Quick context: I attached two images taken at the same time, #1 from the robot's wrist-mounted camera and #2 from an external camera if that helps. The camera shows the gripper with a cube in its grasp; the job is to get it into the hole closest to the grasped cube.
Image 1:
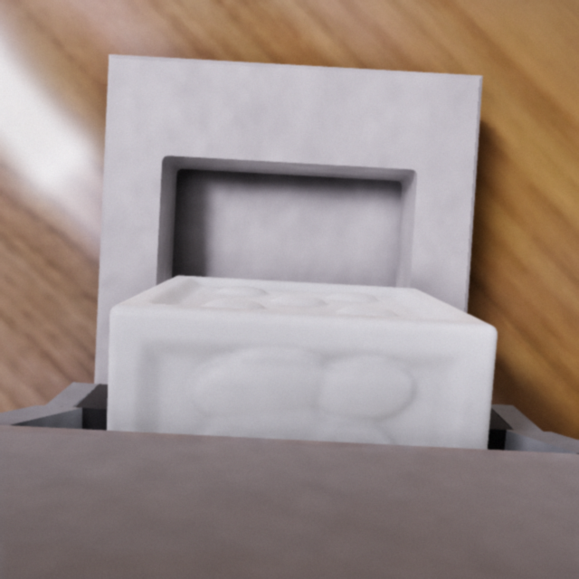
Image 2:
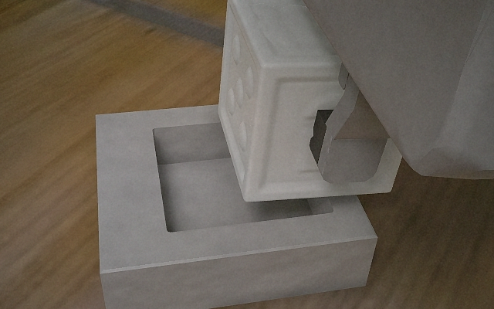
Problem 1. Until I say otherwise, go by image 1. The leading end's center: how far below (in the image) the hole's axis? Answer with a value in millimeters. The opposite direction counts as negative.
+24.6

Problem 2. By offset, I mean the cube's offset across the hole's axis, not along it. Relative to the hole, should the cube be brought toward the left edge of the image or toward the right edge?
It should be brought toward the left edge.

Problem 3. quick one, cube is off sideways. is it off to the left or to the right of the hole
to the right

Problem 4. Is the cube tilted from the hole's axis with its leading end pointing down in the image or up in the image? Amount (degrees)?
4° up

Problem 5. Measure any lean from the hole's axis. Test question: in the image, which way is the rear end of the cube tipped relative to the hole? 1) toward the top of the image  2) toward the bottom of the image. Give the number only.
2
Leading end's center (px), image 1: (290, 401)
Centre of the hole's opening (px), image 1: (282, 290)
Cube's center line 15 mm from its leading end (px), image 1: (290, 421)
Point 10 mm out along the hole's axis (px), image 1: (282, 292)
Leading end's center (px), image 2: (299, 151)
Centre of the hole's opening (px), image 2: (236, 167)
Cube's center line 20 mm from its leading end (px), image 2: (307, 106)
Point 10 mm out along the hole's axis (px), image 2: (237, 146)
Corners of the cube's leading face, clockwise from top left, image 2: (217, 113), (342, 108), (391, 193), (243, 204)
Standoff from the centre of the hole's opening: 2.4 mm
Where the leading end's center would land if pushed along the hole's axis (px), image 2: (298, 155)
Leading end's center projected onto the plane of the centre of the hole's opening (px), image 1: (290, 399)

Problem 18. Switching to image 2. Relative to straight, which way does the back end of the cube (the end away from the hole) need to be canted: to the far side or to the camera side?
Camera side

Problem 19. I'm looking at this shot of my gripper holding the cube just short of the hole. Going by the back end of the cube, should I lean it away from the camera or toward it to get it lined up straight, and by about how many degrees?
Toward the camera, 2°

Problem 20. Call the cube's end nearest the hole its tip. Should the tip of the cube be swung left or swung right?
It should be swung right.

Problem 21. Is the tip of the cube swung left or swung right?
It's swung left.
